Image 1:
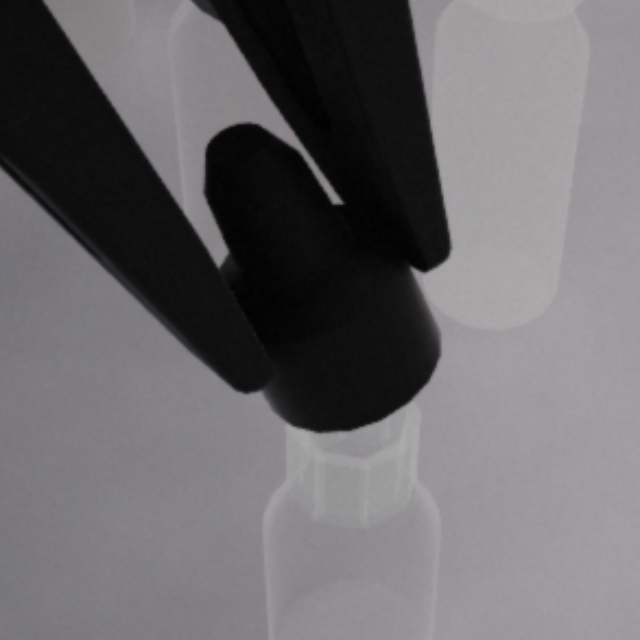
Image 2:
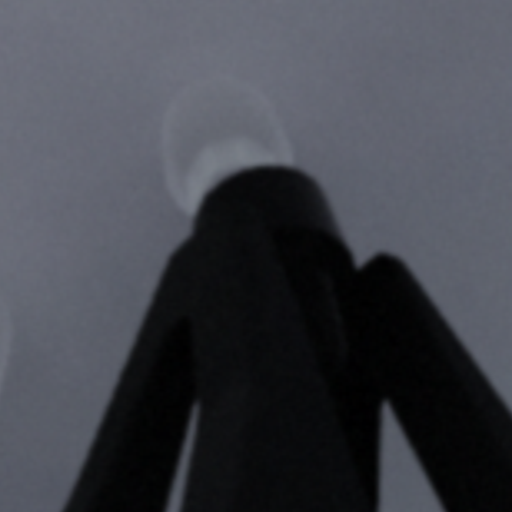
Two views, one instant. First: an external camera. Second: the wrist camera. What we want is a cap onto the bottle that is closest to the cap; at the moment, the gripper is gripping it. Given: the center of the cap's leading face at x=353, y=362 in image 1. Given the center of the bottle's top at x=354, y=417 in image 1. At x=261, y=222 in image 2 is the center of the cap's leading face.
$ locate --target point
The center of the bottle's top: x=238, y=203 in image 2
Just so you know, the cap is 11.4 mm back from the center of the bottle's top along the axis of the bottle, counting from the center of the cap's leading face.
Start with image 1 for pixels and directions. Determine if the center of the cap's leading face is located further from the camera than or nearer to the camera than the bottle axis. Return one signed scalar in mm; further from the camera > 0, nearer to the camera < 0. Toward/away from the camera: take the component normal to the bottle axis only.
-2.3
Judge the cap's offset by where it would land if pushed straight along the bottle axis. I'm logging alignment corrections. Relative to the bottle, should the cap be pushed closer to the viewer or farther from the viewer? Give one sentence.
It should be pushed farther from the viewer.
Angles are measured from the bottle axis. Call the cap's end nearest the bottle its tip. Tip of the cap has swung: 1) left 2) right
2
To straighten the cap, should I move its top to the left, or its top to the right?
Top to the right
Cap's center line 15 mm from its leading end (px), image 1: x=299, y=256
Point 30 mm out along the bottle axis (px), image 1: x=356, y=211
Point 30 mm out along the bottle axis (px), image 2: x=258, y=279
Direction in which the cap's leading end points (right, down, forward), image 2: [-0.23, -0.57, 0.79]
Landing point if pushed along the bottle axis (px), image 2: x=253, y=197
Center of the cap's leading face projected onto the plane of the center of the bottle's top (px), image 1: x=352, y=433
